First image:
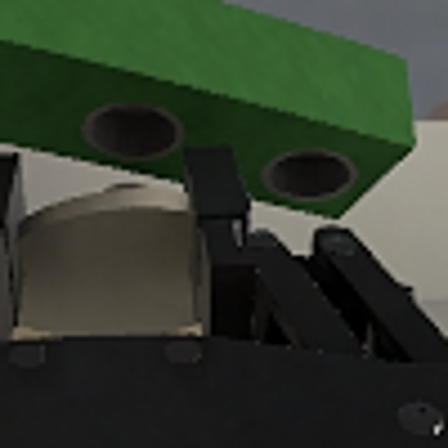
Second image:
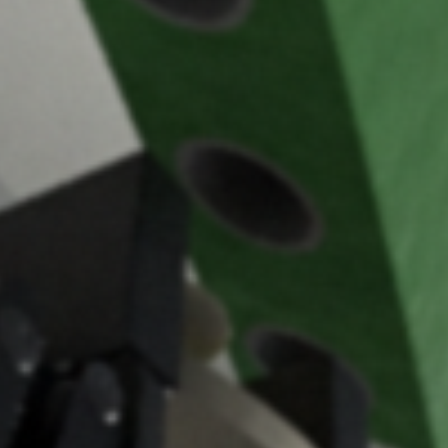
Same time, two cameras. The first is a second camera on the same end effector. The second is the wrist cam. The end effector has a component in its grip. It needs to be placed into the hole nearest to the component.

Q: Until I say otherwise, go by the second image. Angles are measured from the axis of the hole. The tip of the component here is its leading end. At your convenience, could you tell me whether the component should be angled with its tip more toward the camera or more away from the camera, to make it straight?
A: Away
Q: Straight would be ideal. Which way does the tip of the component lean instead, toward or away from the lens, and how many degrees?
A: Toward the lens, 4°
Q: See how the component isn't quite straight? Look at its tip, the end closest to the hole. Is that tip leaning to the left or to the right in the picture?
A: Left
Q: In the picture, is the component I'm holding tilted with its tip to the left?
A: Yes
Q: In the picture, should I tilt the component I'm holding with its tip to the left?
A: No
